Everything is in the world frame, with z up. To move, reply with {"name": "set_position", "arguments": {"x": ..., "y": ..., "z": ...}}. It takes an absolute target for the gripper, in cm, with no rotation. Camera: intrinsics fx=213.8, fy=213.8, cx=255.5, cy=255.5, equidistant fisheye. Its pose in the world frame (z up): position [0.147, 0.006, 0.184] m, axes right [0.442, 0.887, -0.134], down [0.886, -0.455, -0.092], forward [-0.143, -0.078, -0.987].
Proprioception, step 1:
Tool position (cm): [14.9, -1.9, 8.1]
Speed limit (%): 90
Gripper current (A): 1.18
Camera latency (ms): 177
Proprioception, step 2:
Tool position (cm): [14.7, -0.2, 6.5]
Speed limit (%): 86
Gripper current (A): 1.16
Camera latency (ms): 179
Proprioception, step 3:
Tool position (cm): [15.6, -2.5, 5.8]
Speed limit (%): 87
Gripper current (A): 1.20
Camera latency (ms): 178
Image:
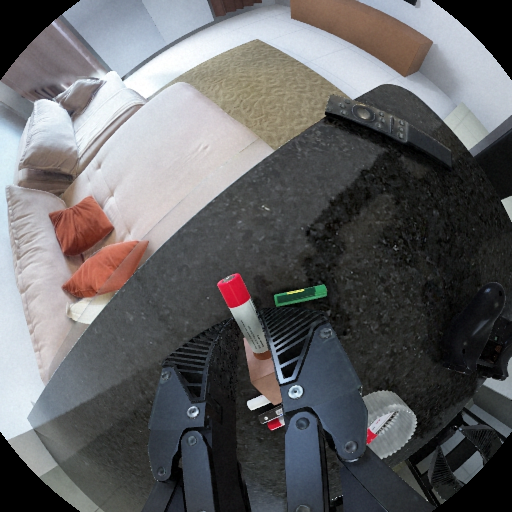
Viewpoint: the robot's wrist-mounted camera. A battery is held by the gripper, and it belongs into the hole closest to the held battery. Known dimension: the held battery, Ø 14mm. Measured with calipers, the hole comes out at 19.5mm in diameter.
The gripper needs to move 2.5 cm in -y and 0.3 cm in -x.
{"name": "set_position", "arguments": {"x": 15.3, "y": -5.0, "z": 5.8}}
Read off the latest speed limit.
87%
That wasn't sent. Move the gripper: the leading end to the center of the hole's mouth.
{"name": "set_position", "arguments": {"x": 15.8, "y": -2.3, "z": 5.8}}
